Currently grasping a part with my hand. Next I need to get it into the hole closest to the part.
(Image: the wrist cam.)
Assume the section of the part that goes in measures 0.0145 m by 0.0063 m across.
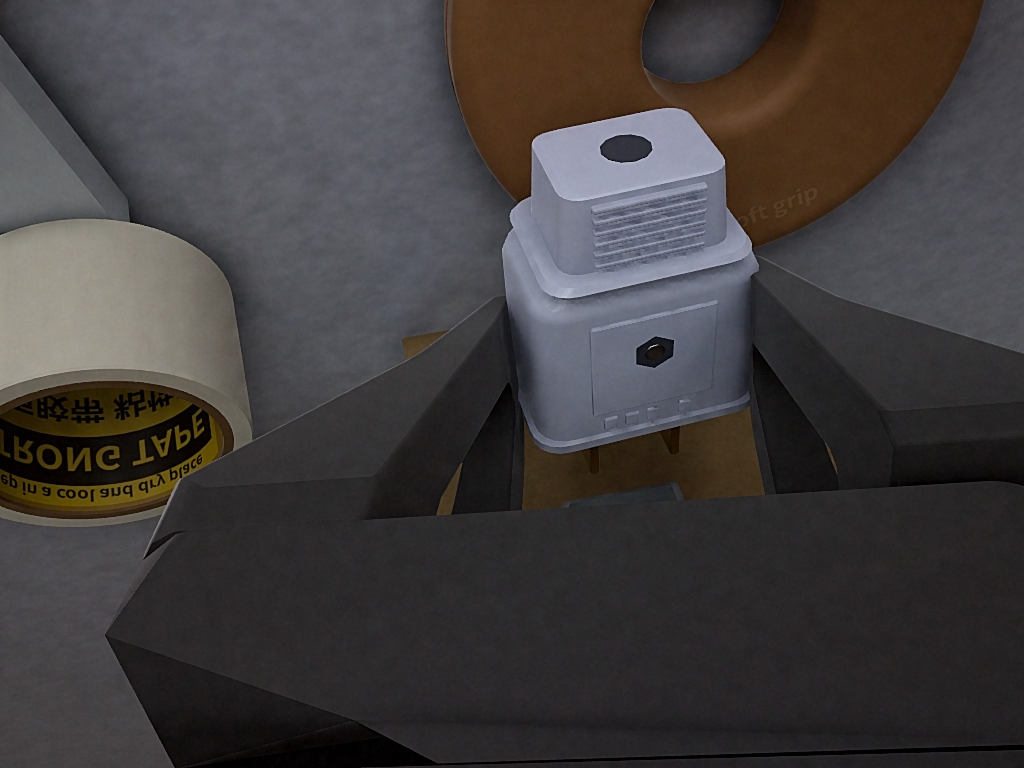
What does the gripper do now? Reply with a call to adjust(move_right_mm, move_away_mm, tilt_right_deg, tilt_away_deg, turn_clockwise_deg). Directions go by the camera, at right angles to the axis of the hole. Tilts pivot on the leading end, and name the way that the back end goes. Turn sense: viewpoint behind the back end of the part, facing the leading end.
adjust(-0.2, -3.2, 1, 1, 4)
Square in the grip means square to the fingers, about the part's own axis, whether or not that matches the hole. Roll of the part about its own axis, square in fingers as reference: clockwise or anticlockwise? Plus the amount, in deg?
16° anticlockwise
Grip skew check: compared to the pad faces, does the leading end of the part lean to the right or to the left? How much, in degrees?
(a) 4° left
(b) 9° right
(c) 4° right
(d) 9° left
a
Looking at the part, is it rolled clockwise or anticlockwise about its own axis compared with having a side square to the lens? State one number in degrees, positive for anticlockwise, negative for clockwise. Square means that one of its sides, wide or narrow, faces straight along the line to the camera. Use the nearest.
+18
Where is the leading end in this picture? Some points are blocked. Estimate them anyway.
(629, 450)
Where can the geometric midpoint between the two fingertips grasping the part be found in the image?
(626, 313)
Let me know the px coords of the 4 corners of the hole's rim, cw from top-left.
(568, 503), (671, 484), (688, 526), (581, 546)
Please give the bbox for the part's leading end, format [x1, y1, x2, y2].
[579, 426, 679, 475]
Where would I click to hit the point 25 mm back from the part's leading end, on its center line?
(628, 330)
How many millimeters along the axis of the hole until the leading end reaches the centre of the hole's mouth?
11.6 mm
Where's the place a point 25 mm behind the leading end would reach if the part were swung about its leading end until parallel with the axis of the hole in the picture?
(630, 327)
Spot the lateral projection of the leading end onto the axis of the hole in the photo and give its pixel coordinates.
(627, 465)
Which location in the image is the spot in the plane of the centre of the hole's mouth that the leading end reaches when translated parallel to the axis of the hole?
(628, 500)
